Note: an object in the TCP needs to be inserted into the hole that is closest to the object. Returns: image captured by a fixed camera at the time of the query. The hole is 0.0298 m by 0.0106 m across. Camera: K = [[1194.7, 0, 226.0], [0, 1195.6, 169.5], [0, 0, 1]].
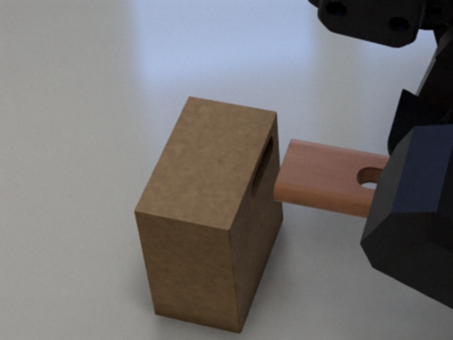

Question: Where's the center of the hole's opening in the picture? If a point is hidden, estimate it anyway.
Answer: [262, 166]
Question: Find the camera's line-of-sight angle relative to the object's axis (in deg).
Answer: 78
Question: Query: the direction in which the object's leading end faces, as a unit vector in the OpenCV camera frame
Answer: [-0.95, -0.18, 0.25]
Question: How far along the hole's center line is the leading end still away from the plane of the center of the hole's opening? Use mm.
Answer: 9.9 mm
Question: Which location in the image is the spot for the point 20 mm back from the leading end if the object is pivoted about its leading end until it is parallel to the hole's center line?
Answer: [333, 178]
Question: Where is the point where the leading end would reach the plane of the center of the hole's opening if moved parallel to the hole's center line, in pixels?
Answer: [259, 164]
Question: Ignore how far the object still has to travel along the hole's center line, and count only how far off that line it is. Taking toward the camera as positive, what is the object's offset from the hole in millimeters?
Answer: 6.5 mm
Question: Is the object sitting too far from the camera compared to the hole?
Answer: No
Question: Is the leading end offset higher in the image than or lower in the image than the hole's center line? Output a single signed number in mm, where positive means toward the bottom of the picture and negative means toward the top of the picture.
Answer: -0.5
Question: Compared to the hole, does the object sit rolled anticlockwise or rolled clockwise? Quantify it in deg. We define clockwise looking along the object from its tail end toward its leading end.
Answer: 2° anticlockwise
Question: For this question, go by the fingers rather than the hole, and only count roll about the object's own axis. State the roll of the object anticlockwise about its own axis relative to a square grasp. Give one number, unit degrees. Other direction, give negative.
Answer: 2
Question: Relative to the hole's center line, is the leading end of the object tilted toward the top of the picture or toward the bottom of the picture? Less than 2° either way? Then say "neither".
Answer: neither
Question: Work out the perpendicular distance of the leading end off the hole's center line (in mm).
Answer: 6.5
